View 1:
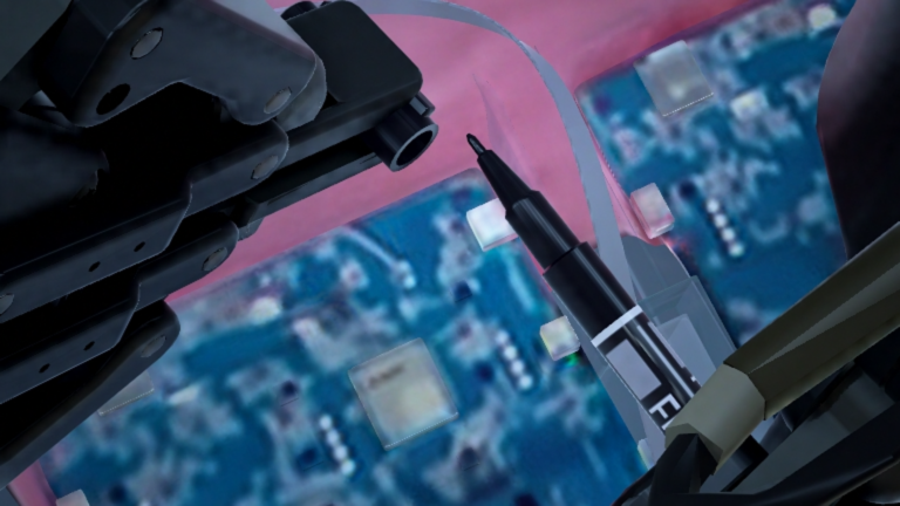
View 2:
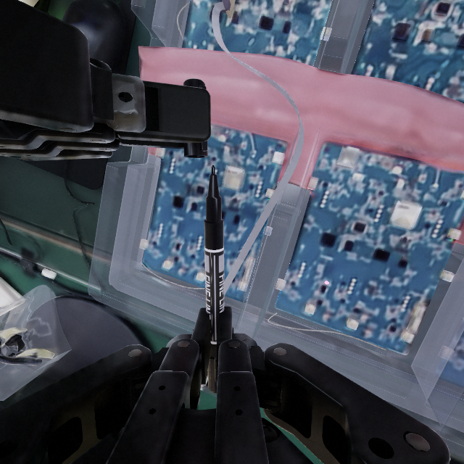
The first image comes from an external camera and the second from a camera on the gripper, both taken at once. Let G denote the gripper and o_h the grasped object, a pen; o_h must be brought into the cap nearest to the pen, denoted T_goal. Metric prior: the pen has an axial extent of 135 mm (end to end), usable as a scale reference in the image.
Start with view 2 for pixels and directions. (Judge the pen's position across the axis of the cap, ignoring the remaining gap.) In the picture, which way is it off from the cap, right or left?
right
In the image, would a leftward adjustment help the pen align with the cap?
Yes
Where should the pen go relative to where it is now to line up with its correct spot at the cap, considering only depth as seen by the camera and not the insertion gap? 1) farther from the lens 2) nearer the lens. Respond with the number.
1
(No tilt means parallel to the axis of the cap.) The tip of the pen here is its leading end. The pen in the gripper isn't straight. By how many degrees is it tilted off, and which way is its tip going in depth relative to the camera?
12°, tip toward the camera
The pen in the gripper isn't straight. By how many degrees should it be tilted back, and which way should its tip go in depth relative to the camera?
12°, tip away from the camera
